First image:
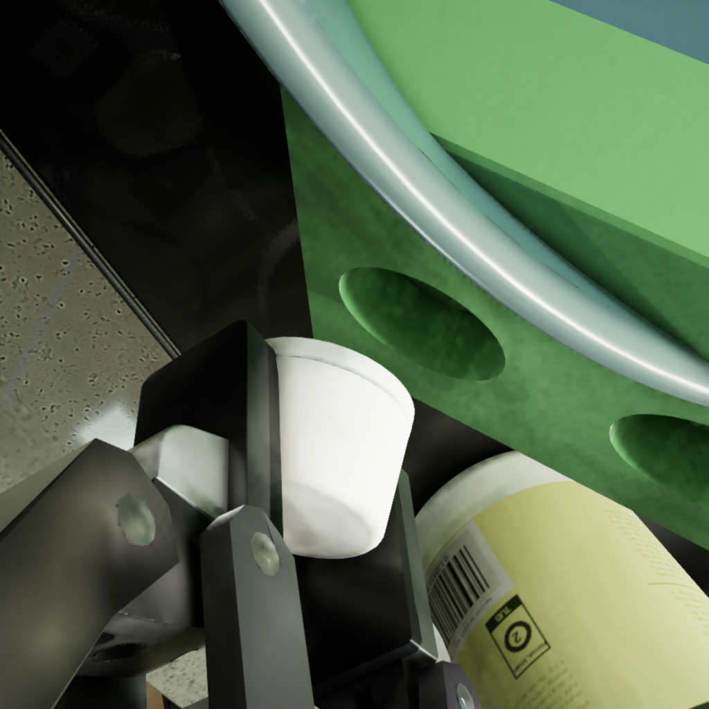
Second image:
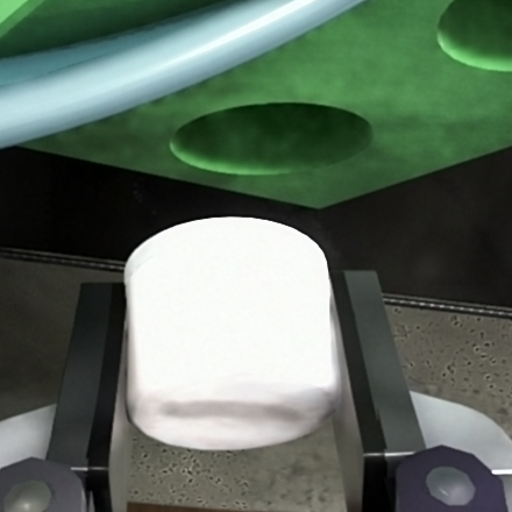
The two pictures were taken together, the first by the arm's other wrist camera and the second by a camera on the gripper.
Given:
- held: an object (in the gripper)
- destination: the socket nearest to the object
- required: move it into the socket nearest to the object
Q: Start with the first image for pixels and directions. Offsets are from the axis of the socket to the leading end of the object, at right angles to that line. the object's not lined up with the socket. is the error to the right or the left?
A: to the left
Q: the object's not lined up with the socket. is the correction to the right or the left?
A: to the right
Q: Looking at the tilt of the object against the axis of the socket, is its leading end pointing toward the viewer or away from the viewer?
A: away
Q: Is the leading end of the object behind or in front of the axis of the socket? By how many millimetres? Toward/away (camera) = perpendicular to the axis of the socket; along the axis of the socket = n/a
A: in front, 2.9 mm
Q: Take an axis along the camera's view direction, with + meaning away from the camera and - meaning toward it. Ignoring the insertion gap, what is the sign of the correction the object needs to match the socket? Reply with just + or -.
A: +
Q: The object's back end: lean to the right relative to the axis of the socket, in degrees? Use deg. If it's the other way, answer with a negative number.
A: 12
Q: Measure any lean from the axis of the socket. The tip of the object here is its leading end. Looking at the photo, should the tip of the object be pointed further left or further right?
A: It should be pointed further right.
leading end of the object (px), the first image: [322, 393]
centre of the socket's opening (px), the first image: [419, 327]
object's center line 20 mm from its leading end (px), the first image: [285, 503]
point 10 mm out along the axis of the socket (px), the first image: [392, 373]
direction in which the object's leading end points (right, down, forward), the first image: [0.26, -0.80, 0.54]
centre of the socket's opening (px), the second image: [271, 142]
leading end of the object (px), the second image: [225, 272]
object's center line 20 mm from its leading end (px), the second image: [232, 397]
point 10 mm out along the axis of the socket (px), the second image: [276, 202]
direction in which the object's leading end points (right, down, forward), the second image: [-0.05, -0.78, 0.62]
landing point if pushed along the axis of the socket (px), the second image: [220, 151]
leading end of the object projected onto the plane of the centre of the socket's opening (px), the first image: [381, 296]
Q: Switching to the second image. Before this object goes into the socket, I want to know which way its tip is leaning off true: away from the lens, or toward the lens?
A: Away from the lens
